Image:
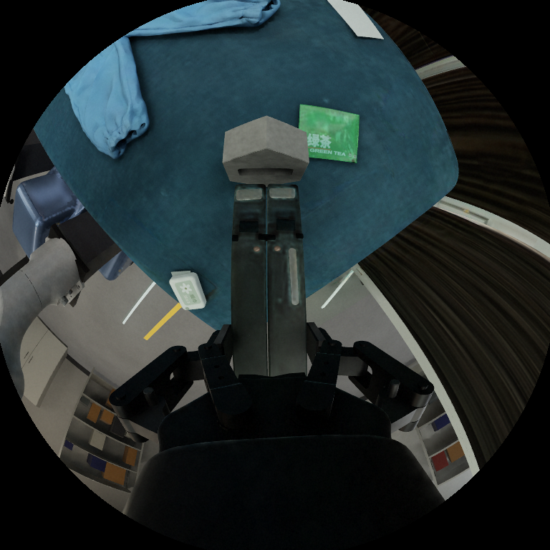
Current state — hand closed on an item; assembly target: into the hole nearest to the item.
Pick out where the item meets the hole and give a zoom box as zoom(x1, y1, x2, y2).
zoom(140, 100, 470, 430)
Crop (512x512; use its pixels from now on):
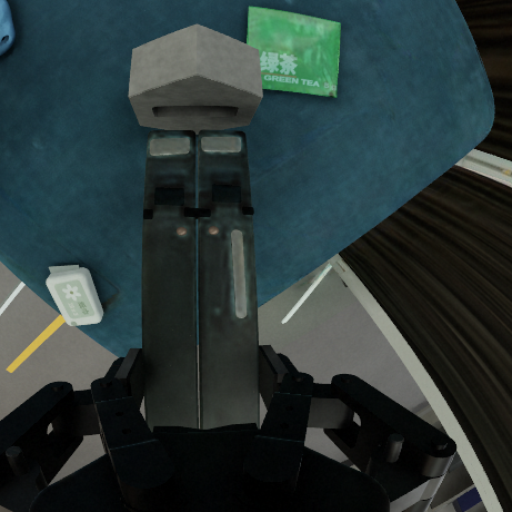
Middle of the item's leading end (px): (196, 135)
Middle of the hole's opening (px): (195, 111)
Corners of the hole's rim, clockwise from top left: (151, 106), (239, 106), (235, 116), (154, 117)
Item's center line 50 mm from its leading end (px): (196, 211)
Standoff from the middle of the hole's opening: 27.3 mm
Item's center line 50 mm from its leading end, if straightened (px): (197, 216)
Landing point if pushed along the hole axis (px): (196, 96)
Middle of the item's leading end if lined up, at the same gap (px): (195, 146)
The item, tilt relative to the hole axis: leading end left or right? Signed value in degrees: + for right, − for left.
1
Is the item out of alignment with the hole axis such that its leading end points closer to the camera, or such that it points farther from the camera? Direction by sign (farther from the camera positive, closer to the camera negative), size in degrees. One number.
14
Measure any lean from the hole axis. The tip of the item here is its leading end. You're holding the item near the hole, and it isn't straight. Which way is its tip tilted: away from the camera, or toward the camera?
away
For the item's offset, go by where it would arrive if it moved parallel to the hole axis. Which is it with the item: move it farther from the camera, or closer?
Move it farther from the camera, 21.6 mm.
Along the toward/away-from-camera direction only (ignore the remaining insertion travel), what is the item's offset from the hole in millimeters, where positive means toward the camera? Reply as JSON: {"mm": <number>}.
{"mm": 21.6}
